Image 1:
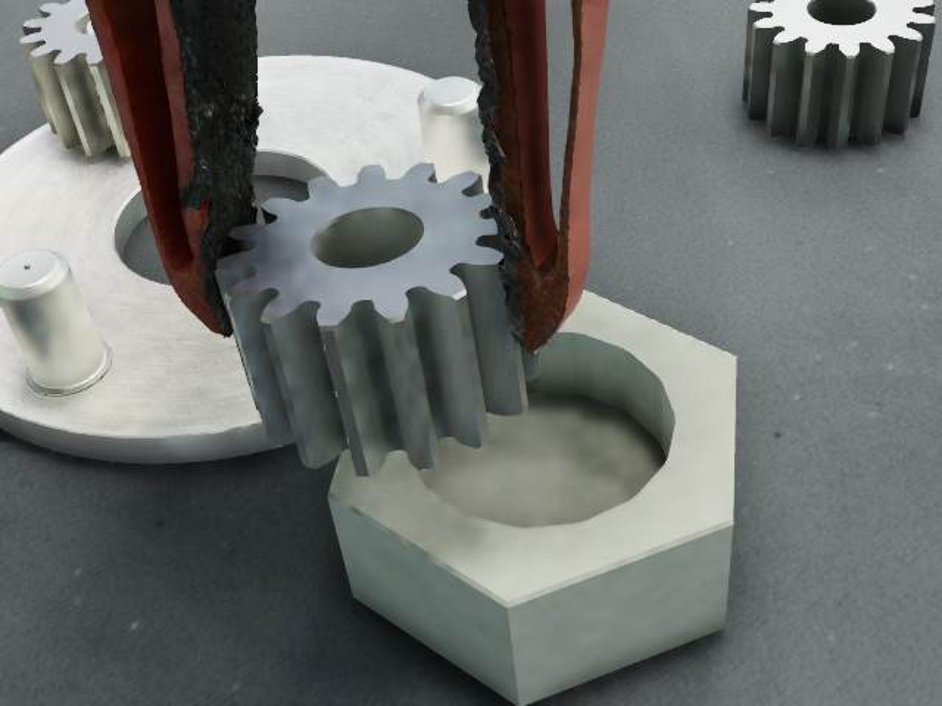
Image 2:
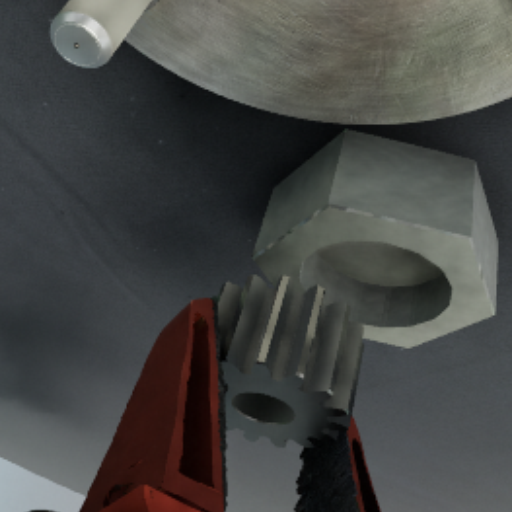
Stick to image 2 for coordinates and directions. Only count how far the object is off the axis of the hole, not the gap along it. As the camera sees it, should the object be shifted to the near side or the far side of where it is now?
the far side
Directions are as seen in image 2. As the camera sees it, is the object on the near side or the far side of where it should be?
the near side
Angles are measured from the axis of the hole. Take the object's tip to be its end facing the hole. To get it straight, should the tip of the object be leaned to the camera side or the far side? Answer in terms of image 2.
Lean it 7° to the camera side.
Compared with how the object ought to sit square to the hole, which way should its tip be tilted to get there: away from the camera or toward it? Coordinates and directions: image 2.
Toward it
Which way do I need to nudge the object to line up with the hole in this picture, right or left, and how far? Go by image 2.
Right, 21.5 mm
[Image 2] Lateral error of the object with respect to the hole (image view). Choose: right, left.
Left
